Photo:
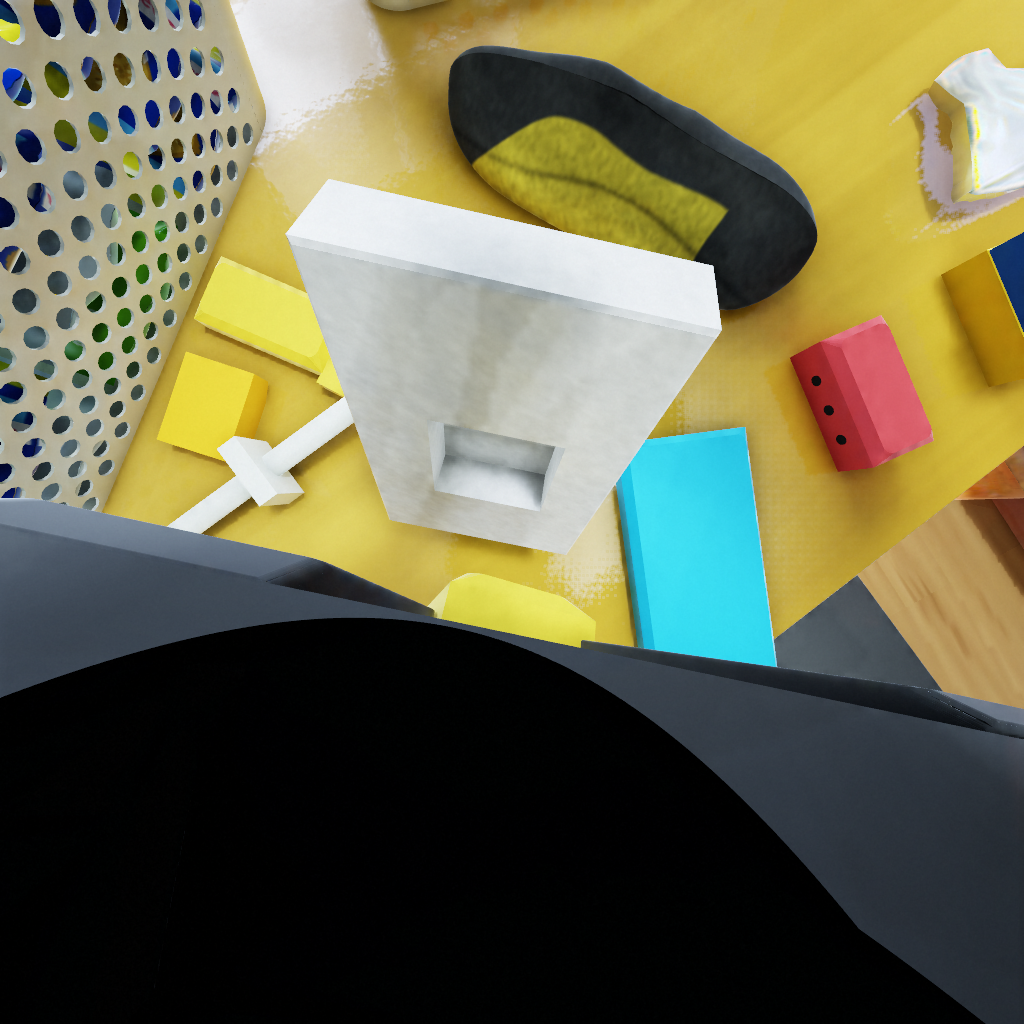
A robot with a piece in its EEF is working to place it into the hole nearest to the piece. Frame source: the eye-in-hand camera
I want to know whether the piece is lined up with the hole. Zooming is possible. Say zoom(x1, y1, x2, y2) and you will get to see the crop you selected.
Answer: zoom(420, 380, 780, 740)
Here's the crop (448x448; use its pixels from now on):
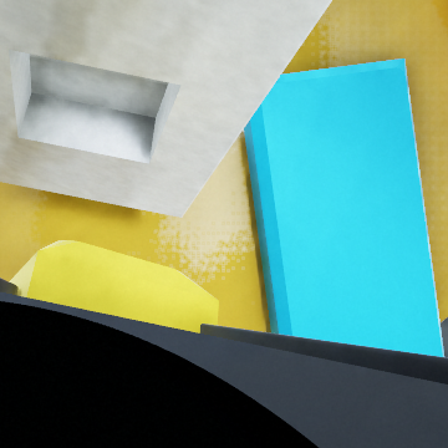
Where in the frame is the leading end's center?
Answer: [104, 270]
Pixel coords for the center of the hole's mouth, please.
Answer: [88, 114]
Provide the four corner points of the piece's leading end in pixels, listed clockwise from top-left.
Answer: [55, 232], [200, 274], [139, 298], [22, 267]
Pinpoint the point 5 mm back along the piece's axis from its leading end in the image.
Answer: [99, 295]
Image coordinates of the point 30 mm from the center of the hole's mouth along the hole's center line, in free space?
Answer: [61, 238]
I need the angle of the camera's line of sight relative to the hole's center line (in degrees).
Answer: 57
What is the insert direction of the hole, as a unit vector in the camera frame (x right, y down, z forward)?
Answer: [0.16, -0.87, 0.46]
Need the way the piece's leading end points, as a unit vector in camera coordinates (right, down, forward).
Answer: [0.16, -0.87, 0.47]
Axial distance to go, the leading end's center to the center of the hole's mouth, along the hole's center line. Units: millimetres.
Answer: 34.9 mm
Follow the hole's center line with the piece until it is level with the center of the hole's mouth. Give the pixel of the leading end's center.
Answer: [129, 122]
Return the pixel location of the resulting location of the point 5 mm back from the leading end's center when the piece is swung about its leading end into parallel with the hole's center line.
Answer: [99, 295]
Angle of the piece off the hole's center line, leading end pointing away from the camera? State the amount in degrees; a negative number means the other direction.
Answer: 1
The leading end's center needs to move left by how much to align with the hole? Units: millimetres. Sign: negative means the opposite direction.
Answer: 9.5
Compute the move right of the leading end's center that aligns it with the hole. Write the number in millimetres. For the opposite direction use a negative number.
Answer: -9.5
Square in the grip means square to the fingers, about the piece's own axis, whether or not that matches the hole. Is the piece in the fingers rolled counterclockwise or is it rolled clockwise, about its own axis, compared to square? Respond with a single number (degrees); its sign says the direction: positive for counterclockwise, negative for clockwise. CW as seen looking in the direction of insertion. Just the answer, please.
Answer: -11
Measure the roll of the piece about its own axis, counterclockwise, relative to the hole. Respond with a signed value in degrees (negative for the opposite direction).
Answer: -14
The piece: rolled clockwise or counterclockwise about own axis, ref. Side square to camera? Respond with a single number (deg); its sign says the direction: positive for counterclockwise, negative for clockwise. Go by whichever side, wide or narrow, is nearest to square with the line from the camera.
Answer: -17
